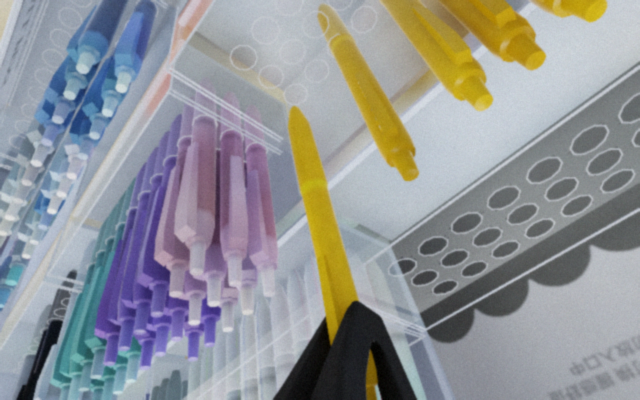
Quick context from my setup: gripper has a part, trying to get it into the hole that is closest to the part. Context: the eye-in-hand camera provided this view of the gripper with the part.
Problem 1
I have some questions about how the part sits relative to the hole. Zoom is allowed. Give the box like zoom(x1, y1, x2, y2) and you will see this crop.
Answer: zoom(240, 60, 340, 160)
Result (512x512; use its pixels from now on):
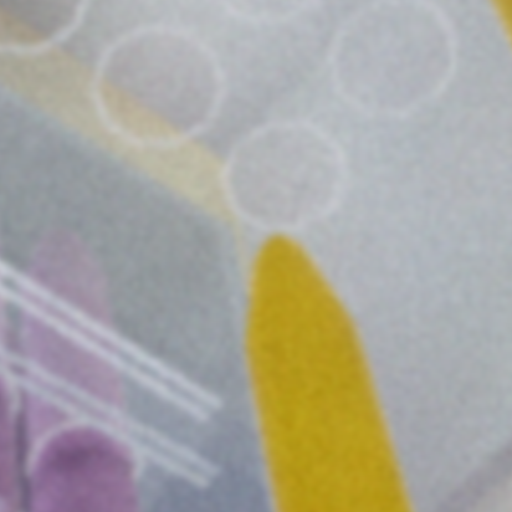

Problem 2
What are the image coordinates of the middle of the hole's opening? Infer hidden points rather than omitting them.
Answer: [283, 176]

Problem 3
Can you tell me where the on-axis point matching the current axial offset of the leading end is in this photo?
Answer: [296, 230]

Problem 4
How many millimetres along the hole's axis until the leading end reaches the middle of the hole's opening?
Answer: 10.1 mm

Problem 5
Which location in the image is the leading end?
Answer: [276, 241]

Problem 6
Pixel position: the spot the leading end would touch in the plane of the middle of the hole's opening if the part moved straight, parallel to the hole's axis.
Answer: [264, 187]

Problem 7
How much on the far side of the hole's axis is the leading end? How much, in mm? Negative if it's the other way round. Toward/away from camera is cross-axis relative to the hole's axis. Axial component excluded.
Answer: 0.7

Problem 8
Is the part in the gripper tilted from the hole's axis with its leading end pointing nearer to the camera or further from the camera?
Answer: Nearer

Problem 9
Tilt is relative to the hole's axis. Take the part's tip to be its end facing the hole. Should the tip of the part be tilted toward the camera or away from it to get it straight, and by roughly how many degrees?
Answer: Away from the camera, 10°

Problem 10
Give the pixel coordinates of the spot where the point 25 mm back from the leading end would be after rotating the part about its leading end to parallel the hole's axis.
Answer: [311, 394]
